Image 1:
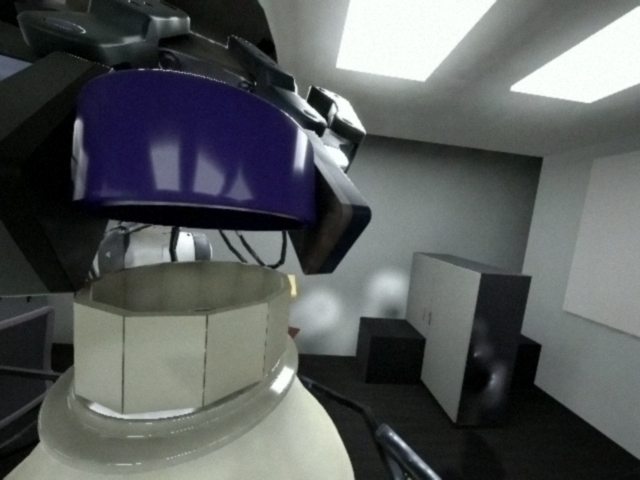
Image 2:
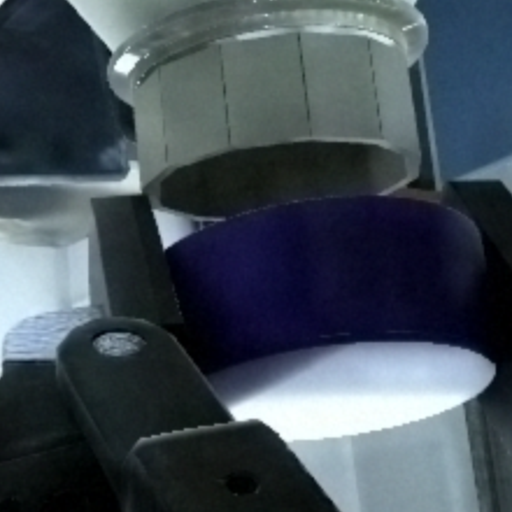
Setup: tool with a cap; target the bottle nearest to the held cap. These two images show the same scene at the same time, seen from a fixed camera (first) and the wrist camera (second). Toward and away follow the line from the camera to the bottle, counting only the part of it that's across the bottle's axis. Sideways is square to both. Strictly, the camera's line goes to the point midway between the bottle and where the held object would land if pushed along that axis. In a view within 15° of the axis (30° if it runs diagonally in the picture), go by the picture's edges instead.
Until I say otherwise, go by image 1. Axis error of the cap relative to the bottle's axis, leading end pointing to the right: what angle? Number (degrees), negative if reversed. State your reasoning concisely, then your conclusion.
Leading end at (217, 224)
10 mm back along its center line: (218, 176)
If it were straight, that would be at (220, 175)
The difference has a component of 1.2 px to the left
At about 5.45 px/mm, that's 1.2 / 5.45 = 0.2 mm
Its tail end leans asin(0.2 / 10) = 1° that way, so its leading end points to the right
Answer: 1

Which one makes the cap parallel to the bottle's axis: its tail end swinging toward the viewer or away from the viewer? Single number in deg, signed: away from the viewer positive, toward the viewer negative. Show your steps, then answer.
Leading end at (217, 224)
10 mm back along its center line: (218, 176)
If it were straight, that would be at (220, 175)
The difference has a component of 1.1 px away from the viewer
At about 0.67 px/mm, that's 1.1 / 0.67 = 1.6 mm
Its tail end leans asin(1.6 / 10) = 9° that way, so its leading end points toward the viewer
Answer: -9

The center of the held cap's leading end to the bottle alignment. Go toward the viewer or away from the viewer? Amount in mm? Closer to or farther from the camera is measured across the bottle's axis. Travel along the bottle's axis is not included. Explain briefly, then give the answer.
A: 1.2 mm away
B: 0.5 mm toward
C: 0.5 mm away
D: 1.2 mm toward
Image 1: leading end at (217, 224), bottle at (204, 277)
Image 2: leading end at (308, 263), bottle at (280, 183)
Let g be the gap along the axis, d the offset away from image 1's camera, and s the offset to the right in image 1
s ≈ 1.9 mm
In image 1 it looks 10.7 mm out along the axis: 0.96 g + 0.28 d - 0.01 s = 10.7
In image 2 it looks 10.2 mm out along the axis: 0.96 g - 0.27 d + 0.08 s = 10.2
Solving: g = 10.8 mm, d = 1.2 mm
Answer: D
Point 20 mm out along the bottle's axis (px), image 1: (209, 176)
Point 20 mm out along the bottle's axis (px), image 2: (298, 340)
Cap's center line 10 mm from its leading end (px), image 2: (319, 341)
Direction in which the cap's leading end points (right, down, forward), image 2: [-0.05, -0.89, 0.44]
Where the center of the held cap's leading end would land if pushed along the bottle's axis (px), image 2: (298, 180)
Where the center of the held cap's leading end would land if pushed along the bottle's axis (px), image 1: (214, 275)

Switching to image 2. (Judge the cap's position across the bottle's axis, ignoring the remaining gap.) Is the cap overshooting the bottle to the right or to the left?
right

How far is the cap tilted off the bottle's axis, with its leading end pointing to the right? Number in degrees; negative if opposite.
-1
